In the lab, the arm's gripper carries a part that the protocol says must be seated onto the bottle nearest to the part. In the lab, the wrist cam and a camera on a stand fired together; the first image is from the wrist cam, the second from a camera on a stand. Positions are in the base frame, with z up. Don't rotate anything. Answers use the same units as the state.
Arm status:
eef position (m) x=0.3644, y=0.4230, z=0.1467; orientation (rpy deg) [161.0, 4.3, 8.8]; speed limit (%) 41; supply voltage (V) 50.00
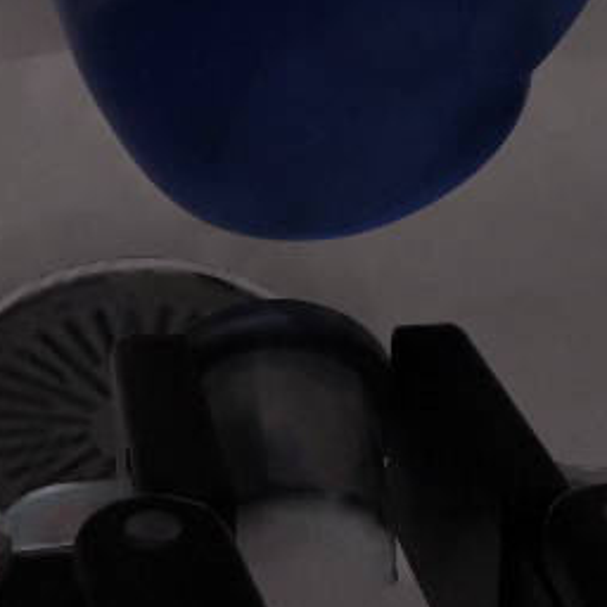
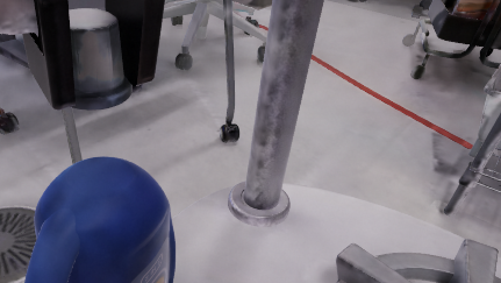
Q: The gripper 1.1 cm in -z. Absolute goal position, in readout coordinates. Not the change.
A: x=0.3644, y=0.4230, z=0.1357
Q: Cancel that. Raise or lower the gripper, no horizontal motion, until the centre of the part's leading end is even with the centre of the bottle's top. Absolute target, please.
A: x=0.3644, y=0.4230, z=0.1239
